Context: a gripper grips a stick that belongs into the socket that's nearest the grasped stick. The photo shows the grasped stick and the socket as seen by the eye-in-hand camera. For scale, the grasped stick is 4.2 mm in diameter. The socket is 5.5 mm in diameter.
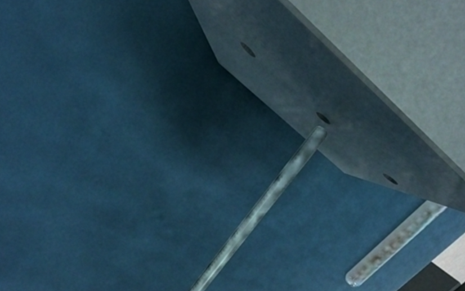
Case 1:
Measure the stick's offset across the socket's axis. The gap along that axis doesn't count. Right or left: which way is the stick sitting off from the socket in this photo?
right
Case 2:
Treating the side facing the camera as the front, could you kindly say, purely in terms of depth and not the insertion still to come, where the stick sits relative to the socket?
In front of it
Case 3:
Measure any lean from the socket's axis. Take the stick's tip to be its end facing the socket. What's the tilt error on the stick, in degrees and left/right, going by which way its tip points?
2.0° left
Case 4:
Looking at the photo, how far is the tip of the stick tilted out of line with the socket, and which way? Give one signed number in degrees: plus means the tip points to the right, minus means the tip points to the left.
-2.0°
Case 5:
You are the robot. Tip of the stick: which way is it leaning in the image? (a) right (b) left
b
